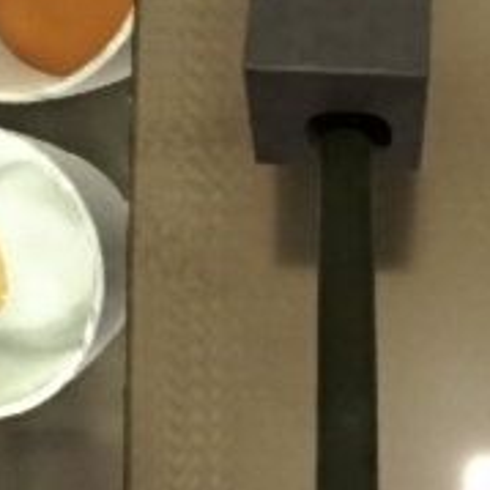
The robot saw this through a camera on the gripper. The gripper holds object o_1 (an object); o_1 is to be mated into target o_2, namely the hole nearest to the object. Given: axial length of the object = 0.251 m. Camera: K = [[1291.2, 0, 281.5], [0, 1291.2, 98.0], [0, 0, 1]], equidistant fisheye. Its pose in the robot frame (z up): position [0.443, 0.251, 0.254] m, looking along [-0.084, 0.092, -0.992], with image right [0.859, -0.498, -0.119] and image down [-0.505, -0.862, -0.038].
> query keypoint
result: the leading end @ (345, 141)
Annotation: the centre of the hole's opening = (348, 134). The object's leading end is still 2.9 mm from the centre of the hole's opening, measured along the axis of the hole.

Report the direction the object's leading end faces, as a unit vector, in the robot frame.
[0.33, 0.68, -0.65]
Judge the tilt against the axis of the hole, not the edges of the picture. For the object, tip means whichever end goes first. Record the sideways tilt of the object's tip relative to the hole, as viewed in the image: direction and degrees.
Left, 3°
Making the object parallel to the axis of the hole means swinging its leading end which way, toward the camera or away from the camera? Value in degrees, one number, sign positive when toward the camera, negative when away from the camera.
12
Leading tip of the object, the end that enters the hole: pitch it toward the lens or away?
Toward the lens
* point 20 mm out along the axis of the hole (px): (340, 257)
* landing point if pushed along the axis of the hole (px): (346, 124)
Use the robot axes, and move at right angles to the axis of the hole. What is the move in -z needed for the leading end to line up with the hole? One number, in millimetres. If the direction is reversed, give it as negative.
2.7
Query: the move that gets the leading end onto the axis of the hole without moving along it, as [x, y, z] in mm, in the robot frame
[-0.6, -1.3, -2.7]
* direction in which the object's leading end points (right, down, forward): [0.02, -0.73, 0.68]
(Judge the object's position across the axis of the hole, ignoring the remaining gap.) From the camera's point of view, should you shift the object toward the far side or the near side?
The far side
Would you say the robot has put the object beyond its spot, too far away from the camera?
No
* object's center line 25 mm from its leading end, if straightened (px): (335, 301)
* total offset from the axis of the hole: 3.0 mm
